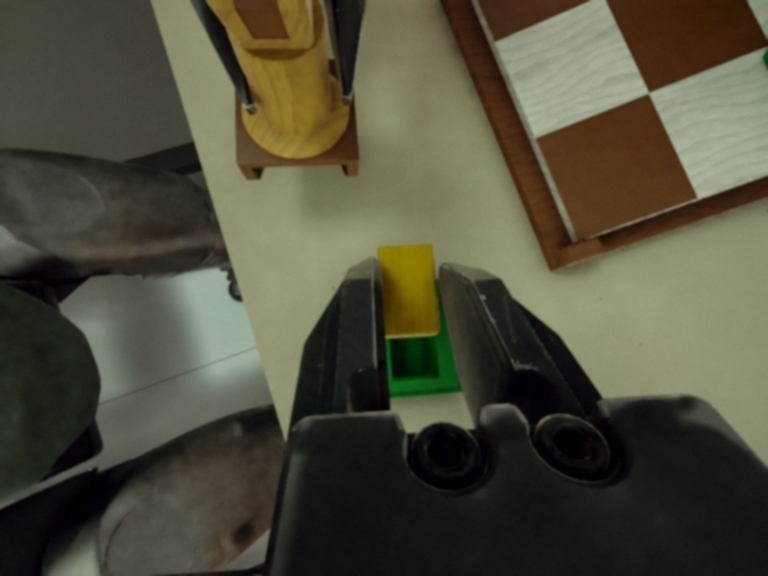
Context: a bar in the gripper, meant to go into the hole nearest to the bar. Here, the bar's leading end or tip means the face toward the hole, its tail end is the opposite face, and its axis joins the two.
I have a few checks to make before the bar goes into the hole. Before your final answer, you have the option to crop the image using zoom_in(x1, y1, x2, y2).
zoom_in(280, 140, 500, 360)
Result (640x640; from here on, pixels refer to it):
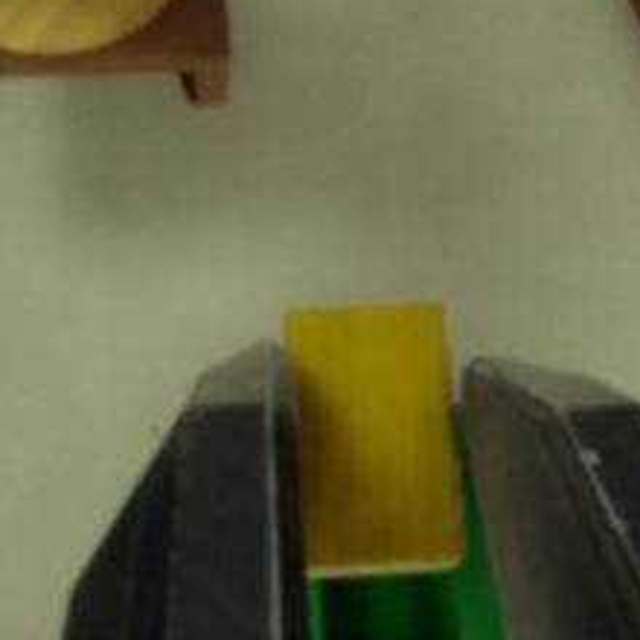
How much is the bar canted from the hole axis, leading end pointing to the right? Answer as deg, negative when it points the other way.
5
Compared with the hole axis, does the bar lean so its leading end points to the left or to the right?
right
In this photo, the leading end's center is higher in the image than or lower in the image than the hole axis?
higher
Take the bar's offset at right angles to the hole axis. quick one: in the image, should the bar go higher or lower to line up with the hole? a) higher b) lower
b
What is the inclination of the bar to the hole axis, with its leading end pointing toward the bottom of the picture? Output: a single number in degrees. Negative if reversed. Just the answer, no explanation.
1
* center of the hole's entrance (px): (386, 586)
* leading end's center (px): (366, 453)
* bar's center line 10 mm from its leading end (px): (371, 438)
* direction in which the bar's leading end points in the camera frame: [0.01, 0.17, 0.99]
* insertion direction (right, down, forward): [-0.08, 0.16, 0.98]
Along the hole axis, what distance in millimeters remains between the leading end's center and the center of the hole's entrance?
Can't tell exactly when looking along the axis: about 9 to 24 mm. A look from the side would help.
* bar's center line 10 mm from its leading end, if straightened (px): (380, 439)
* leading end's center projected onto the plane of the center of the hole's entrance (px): (344, 475)
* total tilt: 5°
